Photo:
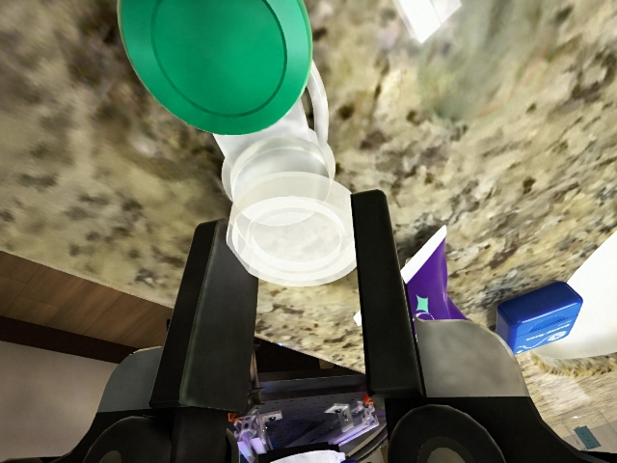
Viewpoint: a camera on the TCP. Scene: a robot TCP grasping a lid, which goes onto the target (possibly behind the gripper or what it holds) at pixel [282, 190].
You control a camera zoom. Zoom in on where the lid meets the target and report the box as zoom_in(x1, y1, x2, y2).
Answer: zoom_in(140, 90, 370, 320)
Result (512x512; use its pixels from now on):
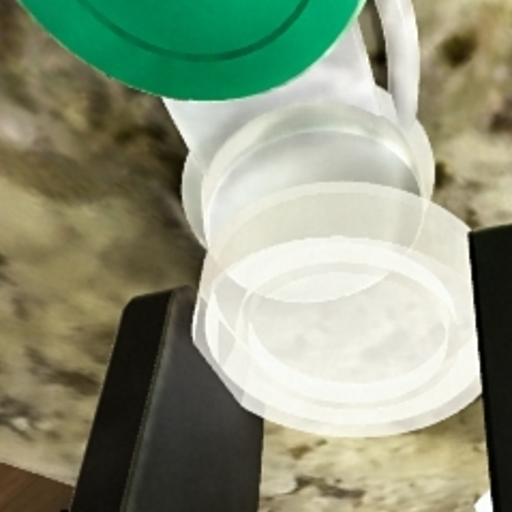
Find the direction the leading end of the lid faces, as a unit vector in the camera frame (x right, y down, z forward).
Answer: [0.02, -0.73, 0.68]
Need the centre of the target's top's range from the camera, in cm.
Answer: 8.0 cm
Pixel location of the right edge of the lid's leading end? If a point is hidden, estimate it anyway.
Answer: (500, 290)
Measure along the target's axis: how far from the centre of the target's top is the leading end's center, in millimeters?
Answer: 12 mm
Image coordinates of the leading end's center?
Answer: (351, 301)
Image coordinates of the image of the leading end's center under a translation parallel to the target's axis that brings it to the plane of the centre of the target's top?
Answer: (335, 235)
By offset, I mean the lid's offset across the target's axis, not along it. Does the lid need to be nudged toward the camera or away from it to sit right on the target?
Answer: Toward it
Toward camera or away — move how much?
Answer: 2 mm toward the camera.
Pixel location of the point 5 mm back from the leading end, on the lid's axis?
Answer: (348, 335)
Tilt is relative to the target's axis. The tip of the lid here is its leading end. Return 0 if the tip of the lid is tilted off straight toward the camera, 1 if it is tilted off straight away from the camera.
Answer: 0
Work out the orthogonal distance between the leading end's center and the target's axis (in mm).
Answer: 3 mm
